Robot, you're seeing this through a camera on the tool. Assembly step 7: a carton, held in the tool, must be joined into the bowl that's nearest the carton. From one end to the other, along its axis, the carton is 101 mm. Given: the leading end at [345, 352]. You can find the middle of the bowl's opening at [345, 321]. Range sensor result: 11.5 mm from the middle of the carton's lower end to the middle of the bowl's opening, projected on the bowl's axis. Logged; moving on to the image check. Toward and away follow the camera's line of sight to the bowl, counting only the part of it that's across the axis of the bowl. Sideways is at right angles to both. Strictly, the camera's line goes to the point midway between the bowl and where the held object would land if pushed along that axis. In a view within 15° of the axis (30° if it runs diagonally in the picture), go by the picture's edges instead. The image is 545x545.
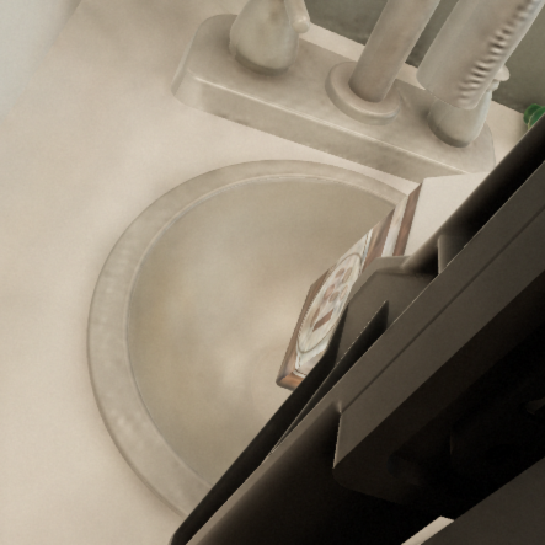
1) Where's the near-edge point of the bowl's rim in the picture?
[213, 485]
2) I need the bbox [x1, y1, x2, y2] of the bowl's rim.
[127, 177, 501, 524]
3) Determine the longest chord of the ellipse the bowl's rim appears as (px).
387
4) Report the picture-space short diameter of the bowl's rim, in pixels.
333
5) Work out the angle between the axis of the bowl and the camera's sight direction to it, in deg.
34.3
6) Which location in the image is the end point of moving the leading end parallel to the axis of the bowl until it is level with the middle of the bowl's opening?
[334, 366]
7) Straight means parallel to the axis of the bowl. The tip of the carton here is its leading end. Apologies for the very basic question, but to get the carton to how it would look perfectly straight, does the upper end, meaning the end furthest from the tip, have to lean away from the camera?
Yes
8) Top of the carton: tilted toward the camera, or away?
Toward
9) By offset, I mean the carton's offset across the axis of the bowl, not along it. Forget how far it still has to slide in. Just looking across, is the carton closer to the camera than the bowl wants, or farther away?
closer
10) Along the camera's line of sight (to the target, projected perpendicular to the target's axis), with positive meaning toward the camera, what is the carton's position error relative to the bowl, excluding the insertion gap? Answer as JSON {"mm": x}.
{"mm": 17}
